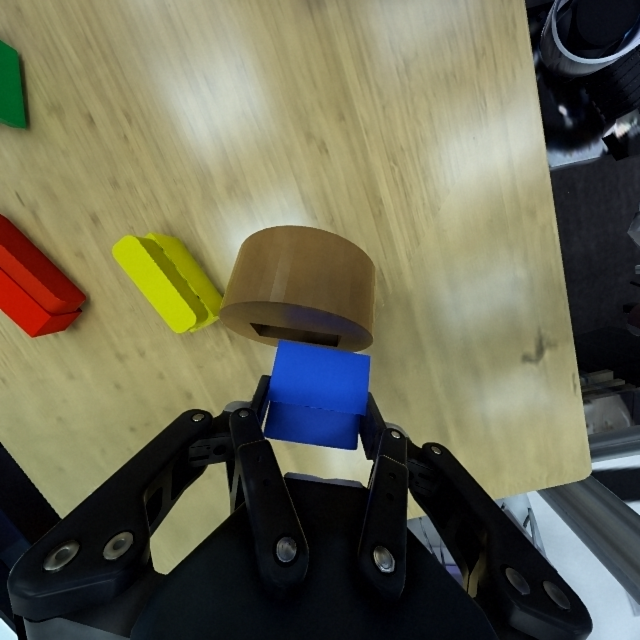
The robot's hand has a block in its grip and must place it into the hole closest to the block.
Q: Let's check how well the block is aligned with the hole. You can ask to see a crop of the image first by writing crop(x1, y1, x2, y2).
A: crop(140, 230, 420, 510)
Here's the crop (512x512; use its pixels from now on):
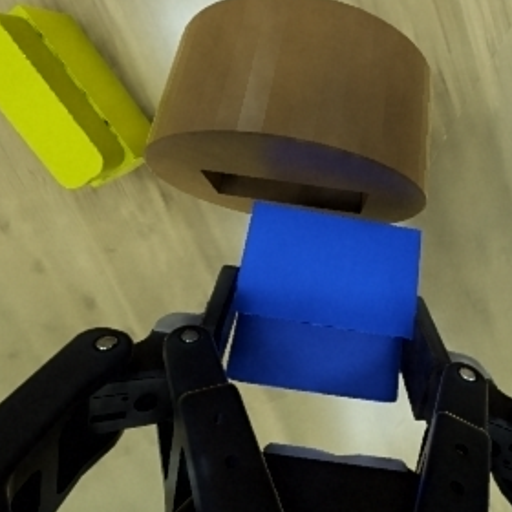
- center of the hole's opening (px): (286, 193)
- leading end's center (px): (333, 223)
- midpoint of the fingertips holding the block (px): (320, 298)
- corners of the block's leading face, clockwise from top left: (254, 200), (422, 230), (398, 242), (257, 218)
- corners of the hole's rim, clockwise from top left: (198, 169), (369, 193), (360, 214), (218, 193)
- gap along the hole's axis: 8.9 mm
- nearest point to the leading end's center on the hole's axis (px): (282, 214)
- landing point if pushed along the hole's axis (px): (336, 202)

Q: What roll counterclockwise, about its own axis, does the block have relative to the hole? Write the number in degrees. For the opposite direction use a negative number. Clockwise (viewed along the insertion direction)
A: -5

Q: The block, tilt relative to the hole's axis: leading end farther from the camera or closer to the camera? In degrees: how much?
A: closer, 1°

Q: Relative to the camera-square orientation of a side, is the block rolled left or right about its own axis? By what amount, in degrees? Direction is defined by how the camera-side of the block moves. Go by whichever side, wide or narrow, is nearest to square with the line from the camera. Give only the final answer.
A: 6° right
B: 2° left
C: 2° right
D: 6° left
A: A

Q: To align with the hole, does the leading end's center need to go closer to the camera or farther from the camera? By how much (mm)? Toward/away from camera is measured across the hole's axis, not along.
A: Hard to tell from this view: somewhere between 10.0 mm closer and 1.0 mm farther. A closer look or another angle would help.
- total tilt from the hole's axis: 1°
